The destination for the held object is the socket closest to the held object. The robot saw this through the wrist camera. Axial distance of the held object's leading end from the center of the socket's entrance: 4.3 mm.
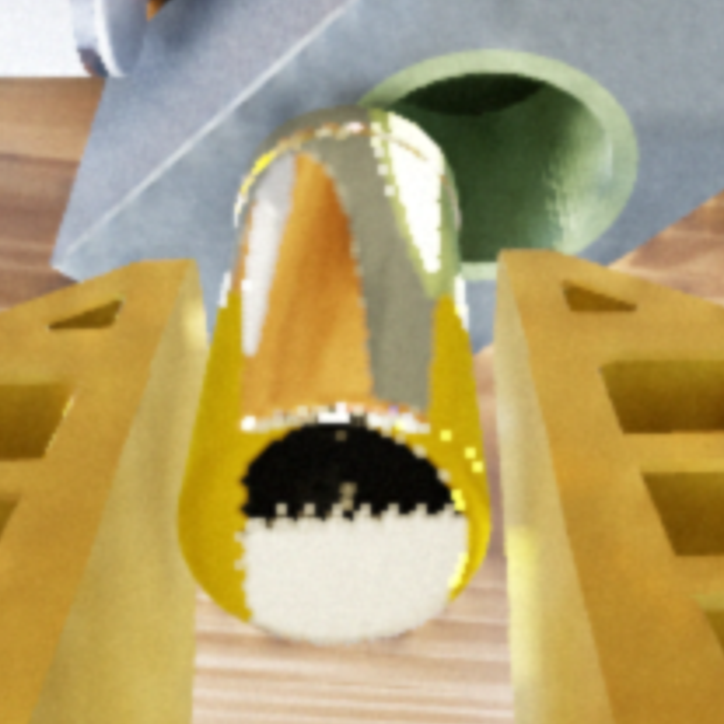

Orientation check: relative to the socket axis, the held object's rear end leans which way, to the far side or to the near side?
near side
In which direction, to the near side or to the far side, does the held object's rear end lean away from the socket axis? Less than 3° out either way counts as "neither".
near side
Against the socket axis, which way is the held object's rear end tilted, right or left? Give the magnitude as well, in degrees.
1° right
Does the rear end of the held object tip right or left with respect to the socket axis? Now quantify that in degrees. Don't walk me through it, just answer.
1° right
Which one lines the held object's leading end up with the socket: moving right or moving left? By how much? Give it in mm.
13.5 mm right
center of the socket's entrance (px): (482, 174)
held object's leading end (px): (348, 202)
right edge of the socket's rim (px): (612, 168)
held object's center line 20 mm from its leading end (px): (344, 332)
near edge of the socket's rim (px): (483, 71)
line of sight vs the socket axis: 43°
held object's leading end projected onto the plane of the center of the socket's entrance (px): (348, 172)
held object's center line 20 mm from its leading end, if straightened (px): (343, 372)
